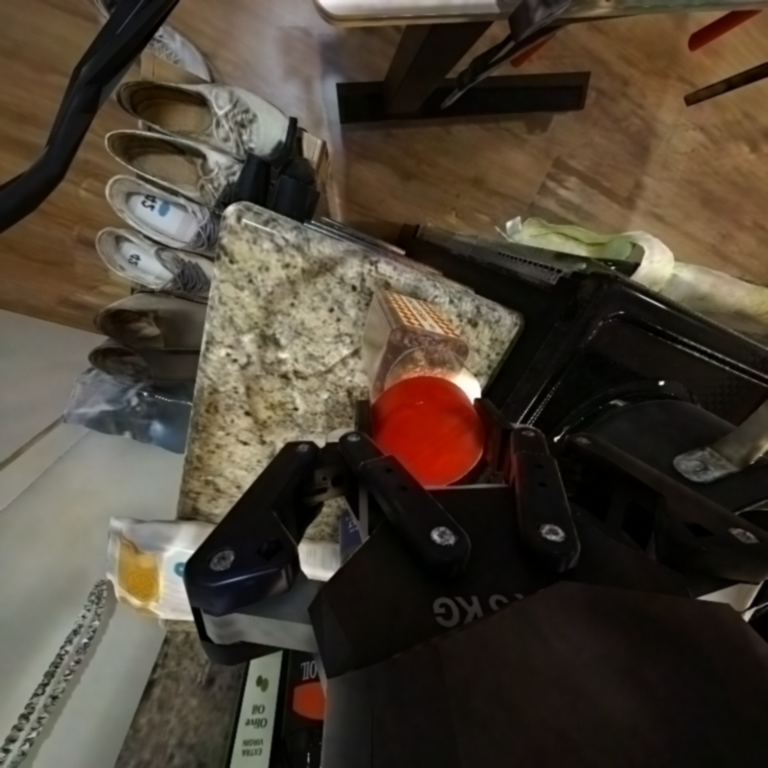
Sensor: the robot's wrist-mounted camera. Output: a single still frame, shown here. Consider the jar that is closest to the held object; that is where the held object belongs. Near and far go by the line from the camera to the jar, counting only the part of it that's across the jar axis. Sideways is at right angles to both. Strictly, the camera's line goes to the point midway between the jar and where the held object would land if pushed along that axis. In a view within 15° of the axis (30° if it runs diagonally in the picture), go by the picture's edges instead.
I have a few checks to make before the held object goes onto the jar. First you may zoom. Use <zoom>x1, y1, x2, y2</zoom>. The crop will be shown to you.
<zoom>260, 280, 490, 510</zoom>
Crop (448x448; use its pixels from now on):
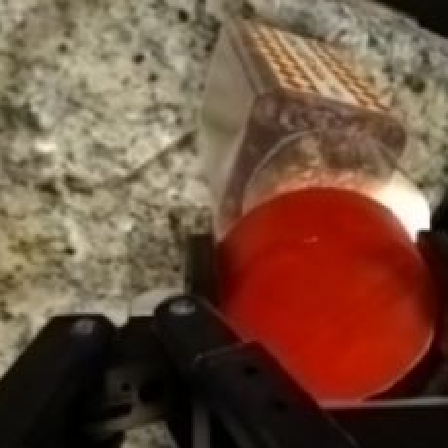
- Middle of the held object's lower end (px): (312, 278)
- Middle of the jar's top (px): (343, 242)
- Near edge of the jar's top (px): (312, 170)
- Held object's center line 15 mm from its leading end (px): (322, 312)
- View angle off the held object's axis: 37 degrees
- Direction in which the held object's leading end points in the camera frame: [-0.08, -0.47, 0.88]
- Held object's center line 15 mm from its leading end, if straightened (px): (326, 313)
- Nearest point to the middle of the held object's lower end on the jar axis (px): (352, 258)
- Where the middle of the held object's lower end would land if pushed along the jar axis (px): (305, 262)
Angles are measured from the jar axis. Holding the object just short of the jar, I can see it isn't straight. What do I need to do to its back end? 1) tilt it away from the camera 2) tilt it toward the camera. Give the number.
1
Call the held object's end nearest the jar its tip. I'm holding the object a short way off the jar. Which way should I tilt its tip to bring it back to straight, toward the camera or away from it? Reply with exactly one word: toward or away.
toward
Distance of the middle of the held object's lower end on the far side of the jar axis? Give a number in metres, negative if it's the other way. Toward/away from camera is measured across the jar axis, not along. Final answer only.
0.0008
